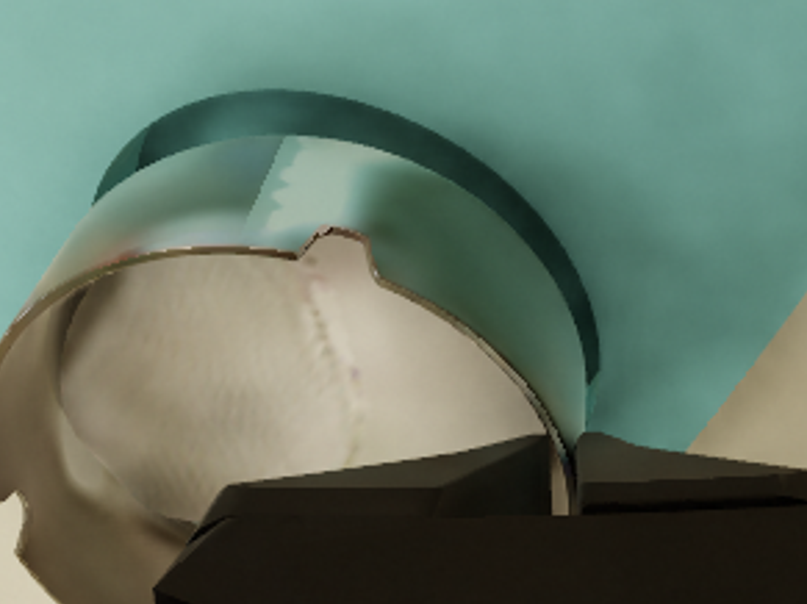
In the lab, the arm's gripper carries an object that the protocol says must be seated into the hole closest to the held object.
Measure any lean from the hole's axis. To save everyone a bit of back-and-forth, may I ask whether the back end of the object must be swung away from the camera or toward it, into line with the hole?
Away
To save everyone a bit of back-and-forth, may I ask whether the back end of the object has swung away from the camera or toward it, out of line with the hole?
Toward
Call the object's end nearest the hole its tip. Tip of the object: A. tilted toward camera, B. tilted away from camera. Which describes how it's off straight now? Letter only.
B
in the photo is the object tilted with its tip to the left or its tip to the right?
left
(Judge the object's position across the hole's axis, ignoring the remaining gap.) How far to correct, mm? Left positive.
0.7 mm
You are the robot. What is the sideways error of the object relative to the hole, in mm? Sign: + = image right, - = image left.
+0.7 mm
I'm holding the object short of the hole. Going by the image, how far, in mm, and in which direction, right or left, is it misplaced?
0.7 mm, right
